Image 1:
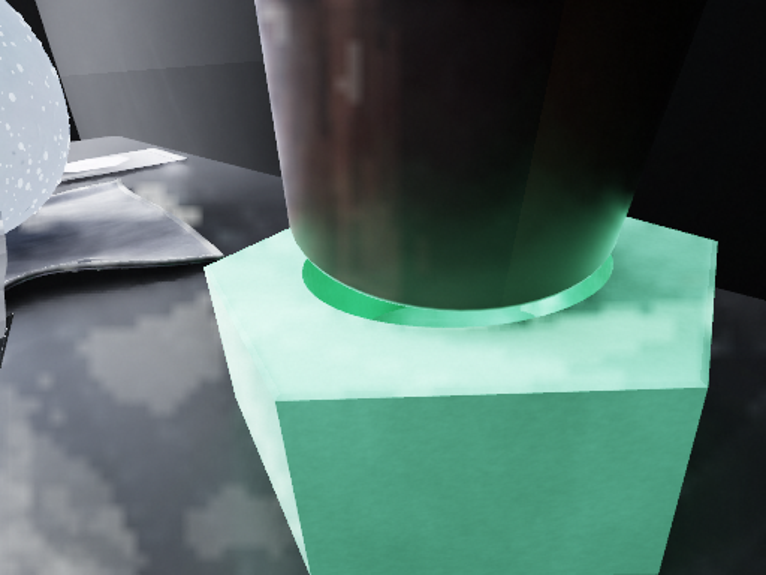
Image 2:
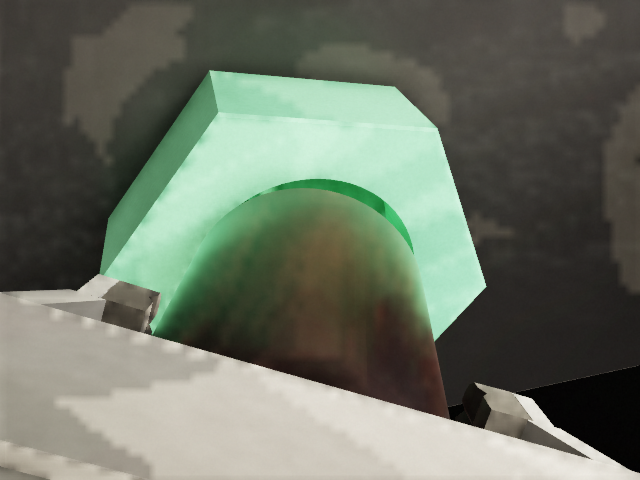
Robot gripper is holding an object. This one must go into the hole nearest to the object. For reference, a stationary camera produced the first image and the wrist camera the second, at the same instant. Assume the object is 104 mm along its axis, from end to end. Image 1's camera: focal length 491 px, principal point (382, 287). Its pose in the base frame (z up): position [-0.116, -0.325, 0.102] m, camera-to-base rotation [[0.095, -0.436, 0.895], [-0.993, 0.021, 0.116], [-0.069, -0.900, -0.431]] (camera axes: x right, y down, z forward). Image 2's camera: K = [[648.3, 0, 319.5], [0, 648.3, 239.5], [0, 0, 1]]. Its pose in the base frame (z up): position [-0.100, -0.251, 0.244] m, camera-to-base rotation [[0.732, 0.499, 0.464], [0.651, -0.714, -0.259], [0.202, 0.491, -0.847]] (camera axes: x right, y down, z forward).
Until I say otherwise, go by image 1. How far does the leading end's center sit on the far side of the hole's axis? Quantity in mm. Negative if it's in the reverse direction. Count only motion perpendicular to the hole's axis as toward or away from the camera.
-5.3
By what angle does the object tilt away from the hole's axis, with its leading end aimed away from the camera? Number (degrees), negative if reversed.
15
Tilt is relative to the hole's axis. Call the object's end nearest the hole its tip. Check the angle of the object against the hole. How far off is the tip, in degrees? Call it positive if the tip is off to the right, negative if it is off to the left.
-5°
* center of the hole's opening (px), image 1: (452, 253)
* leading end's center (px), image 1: (450, 206)
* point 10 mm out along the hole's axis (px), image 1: (451, 219)
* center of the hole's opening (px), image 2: (307, 285)
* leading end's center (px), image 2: (304, 302)
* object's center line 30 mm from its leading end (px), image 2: (297, 350)
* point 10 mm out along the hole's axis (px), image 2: (312, 301)
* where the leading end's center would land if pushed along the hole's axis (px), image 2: (297, 278)
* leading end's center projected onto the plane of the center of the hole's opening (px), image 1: (450, 260)
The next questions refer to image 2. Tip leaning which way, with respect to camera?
Away from the camera.
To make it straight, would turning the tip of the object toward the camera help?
Yes
